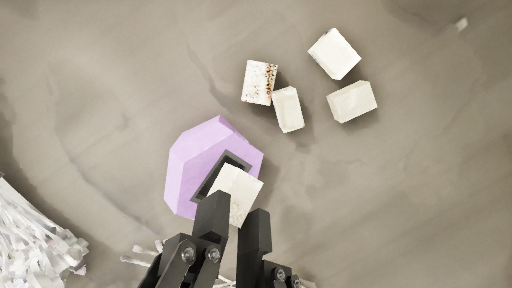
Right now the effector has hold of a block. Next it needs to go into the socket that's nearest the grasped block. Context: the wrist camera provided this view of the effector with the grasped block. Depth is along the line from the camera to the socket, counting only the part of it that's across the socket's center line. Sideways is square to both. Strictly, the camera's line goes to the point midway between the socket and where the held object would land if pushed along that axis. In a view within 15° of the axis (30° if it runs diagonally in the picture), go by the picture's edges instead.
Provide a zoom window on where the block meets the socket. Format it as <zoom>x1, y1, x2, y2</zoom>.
<zoom>100, 90, 250, 240</zoom>
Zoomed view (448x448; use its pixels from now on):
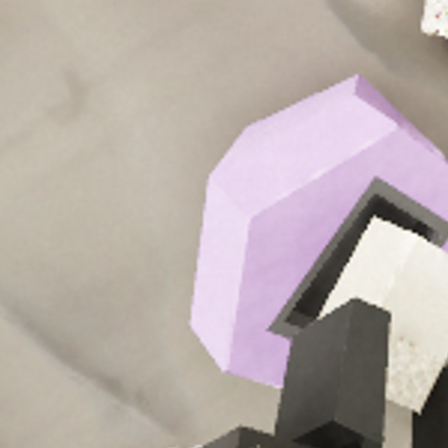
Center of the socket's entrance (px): (367, 275)
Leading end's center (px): (375, 300)
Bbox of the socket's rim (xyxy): [283, 192, 442, 351]
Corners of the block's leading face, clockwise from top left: (371, 216), (443, 258), (378, 381), (299, 347)
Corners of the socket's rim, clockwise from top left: (374, 192), (442, 234), (361, 351), (283, 321)
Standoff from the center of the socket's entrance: 16.8 mm
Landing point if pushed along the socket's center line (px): (326, 253)
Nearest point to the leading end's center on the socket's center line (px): (416, 321)
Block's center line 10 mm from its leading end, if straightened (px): (408, 332)
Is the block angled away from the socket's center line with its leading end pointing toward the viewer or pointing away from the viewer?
Away
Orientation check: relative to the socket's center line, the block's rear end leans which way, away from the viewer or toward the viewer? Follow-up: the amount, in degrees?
Toward, 13 deg
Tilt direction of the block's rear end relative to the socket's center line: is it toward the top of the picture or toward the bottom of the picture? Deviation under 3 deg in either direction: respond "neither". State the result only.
Up
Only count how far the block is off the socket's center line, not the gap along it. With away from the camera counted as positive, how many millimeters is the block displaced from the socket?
-11.9 mm
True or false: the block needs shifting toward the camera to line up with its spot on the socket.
False
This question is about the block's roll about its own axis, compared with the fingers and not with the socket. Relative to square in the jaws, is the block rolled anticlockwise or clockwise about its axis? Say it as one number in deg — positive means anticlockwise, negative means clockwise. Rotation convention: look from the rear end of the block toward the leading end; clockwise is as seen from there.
-1
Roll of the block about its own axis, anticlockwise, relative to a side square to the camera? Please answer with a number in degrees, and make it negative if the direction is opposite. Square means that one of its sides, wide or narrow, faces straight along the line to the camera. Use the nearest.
2
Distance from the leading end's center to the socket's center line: 12.1 mm
